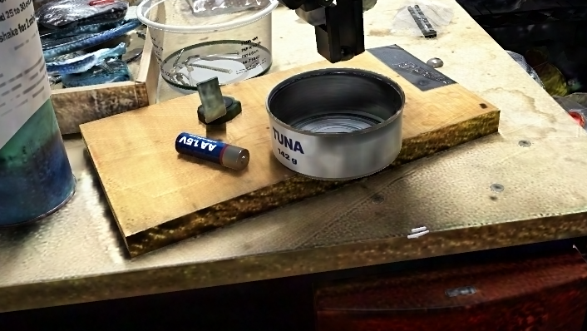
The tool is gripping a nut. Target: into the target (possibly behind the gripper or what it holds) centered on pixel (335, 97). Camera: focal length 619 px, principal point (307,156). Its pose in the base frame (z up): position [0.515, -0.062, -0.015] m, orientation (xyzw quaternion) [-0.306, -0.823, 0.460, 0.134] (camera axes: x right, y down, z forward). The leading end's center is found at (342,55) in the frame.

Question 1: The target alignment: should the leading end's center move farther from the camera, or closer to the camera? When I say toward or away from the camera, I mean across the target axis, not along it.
Closer

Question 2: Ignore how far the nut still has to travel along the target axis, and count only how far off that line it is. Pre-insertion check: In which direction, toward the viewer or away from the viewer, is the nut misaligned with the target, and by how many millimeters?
Away from the viewer, 21.9 mm

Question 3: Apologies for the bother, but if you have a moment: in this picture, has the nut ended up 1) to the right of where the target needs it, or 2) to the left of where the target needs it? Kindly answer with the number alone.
1

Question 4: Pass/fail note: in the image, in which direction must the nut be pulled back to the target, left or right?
Left

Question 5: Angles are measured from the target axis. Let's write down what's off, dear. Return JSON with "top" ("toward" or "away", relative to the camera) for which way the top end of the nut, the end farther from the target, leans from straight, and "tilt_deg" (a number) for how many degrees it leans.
{"top": "toward", "tilt_deg": 5}

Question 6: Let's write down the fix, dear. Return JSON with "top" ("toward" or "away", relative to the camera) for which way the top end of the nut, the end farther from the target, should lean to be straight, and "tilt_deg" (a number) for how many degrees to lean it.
{"top": "away", "tilt_deg": 5}

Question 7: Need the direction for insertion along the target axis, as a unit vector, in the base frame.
[0.00, 0.00, -1.00]

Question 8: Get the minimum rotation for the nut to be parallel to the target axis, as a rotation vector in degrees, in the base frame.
[3, -4, 0]

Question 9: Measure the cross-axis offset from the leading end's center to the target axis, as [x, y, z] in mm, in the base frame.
[18.6, 12.9, 0.0]

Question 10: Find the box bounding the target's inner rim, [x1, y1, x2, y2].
[267, 69, 402, 132]

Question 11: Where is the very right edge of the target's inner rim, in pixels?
(403,94)

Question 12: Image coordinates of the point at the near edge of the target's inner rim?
(335,132)

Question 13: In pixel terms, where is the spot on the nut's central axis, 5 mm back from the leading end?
(342,48)

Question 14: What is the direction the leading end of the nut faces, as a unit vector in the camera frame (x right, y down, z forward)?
[0.08, 0.79, 0.61]

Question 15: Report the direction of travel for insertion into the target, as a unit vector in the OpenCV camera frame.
[0.06, 0.84, 0.54]

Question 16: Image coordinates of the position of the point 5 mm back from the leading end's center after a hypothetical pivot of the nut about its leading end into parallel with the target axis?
(342,48)

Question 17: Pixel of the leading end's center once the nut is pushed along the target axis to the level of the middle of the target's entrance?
(343,81)
